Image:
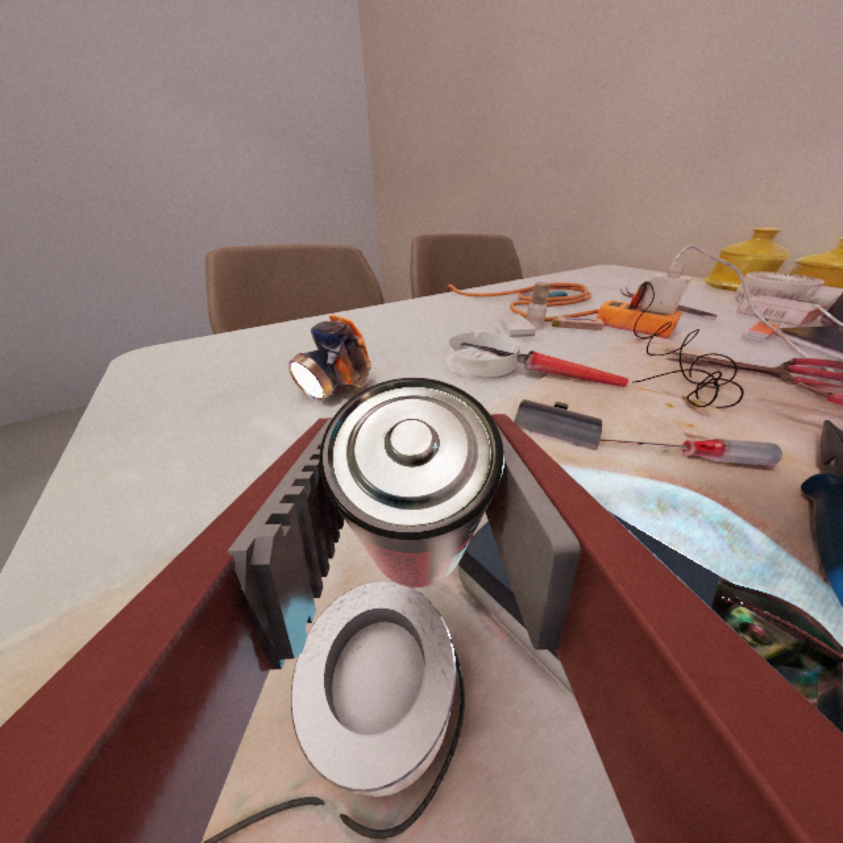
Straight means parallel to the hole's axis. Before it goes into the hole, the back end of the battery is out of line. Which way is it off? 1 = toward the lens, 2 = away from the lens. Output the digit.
1
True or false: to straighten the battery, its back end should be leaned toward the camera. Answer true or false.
false
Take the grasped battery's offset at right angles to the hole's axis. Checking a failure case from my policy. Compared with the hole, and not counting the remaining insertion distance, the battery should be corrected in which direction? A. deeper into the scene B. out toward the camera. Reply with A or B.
B
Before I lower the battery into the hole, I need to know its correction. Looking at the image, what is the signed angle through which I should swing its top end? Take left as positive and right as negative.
-3°
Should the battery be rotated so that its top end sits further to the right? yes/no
yes
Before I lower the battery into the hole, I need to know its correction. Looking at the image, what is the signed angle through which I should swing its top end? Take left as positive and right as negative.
-3°
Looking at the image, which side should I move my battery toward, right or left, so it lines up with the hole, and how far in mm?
Left, 20.3 mm
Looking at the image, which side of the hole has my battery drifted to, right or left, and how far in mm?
Right, 20.3 mm
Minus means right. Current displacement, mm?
-20.3 mm
